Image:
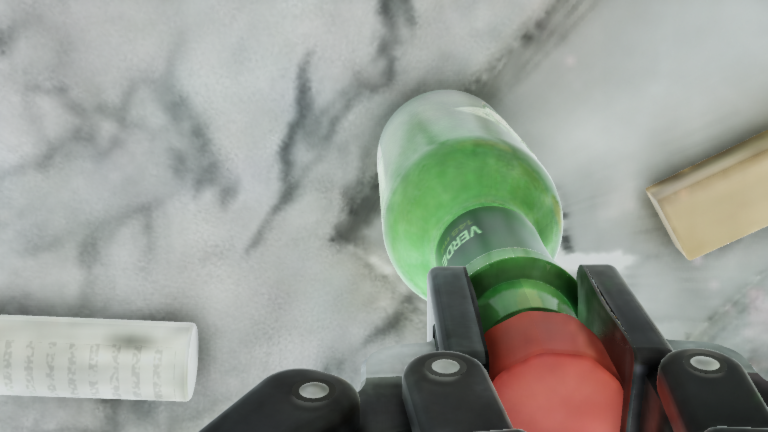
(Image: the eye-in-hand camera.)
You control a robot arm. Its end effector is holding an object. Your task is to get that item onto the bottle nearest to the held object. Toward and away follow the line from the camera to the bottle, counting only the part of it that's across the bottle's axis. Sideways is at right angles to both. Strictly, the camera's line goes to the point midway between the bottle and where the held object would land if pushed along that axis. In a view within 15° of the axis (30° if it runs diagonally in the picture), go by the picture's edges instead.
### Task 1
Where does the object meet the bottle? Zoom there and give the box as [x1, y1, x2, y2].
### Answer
[450, 212, 670, 432]
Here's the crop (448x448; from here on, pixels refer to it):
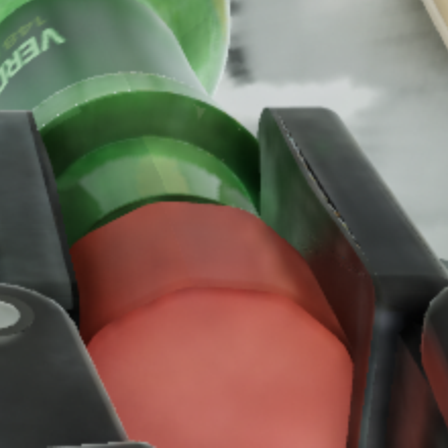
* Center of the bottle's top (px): (169, 305)
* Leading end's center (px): (175, 326)
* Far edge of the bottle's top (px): (209, 405)
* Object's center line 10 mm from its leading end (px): (199, 389)
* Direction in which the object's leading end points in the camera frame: [-0.03, -0.33, 0.94]
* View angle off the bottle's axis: 28°
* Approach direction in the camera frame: [-0.02, -0.28, 0.96]
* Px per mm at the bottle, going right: 11.8
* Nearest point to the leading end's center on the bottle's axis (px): (176, 323)
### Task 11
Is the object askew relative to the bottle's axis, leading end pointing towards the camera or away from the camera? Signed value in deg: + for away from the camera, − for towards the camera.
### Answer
-3
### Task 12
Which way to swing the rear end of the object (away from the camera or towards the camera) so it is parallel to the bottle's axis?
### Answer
Towards
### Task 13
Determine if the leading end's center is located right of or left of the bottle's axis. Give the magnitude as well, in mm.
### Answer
Left, 0.1 mm
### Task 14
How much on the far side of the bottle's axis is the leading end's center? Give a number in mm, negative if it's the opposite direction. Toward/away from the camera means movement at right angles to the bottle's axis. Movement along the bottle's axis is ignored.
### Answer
+0.2
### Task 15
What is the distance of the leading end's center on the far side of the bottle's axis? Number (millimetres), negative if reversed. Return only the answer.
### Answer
+0.2
